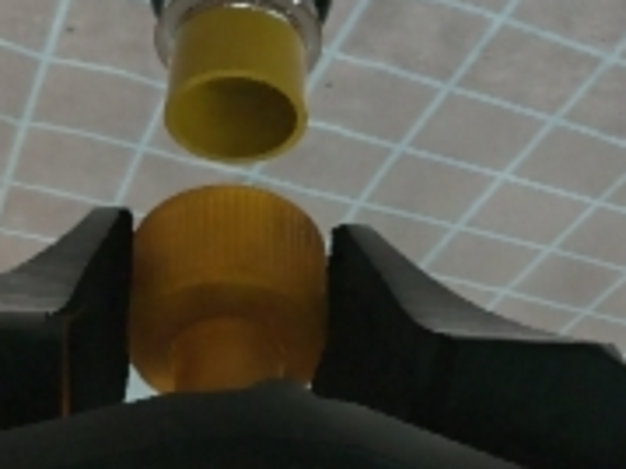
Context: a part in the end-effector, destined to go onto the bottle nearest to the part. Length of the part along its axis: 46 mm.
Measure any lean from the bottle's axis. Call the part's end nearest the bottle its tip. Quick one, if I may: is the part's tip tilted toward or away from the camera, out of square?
Away
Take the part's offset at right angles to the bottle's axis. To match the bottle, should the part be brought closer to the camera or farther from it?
Farther
